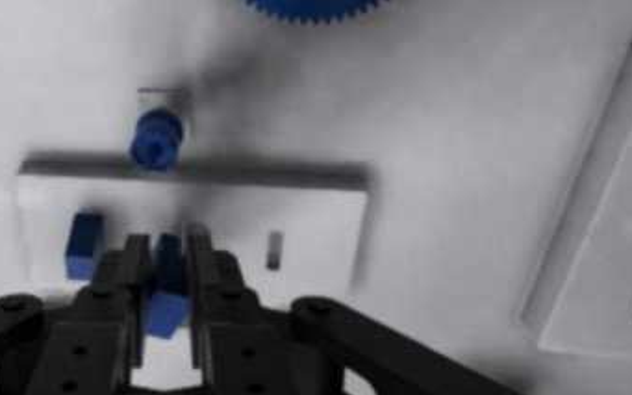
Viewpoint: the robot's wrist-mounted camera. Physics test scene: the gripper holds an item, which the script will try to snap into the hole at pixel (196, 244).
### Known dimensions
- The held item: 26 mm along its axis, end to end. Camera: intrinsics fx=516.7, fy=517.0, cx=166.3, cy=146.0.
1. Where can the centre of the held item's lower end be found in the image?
(164, 251)
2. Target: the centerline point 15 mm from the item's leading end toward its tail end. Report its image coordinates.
(163, 287)
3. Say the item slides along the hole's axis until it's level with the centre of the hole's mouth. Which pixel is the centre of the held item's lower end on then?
(166, 240)
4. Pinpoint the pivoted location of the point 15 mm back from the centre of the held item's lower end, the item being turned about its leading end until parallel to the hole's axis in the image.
(159, 281)
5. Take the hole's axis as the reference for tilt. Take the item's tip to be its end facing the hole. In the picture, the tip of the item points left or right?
left
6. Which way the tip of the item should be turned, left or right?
It should be turned to the right.
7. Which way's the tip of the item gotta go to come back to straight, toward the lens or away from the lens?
Away
